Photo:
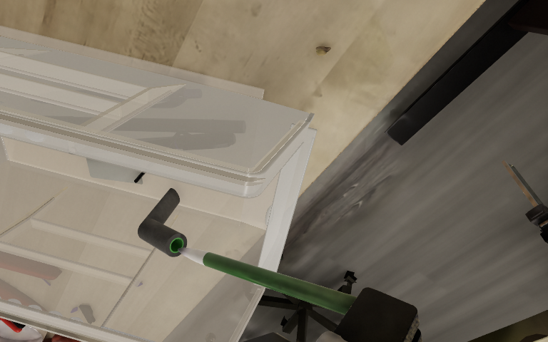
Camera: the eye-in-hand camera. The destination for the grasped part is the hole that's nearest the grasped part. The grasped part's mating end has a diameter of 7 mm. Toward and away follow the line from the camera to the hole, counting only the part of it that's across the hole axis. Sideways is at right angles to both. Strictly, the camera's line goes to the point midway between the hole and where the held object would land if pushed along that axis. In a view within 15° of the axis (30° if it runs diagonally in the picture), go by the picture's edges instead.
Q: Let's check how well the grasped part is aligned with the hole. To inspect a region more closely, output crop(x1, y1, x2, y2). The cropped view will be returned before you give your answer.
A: crop(140, 210, 240, 310)
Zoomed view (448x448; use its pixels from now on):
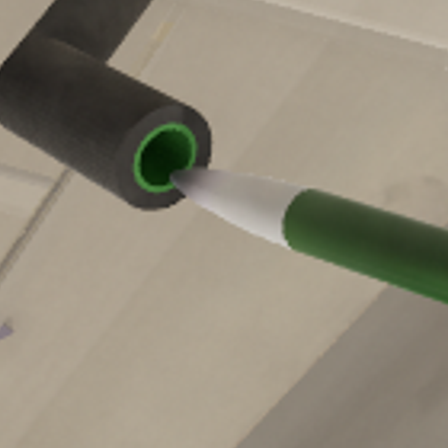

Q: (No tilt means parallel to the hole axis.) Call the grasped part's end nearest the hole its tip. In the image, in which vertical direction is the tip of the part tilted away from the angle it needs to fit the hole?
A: Down

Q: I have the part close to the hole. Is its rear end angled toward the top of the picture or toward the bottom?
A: Top

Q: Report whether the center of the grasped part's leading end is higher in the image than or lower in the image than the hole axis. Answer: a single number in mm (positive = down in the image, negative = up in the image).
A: 2
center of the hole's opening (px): (165, 157)
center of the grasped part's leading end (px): (171, 175)
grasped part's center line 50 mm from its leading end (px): (397, 249)
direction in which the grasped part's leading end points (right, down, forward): [-0.77, -0.04, 0.63]
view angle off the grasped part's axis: 37°
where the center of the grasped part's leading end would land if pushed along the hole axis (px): (163, 170)
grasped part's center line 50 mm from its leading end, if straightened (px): (384, 296)
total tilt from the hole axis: 7°
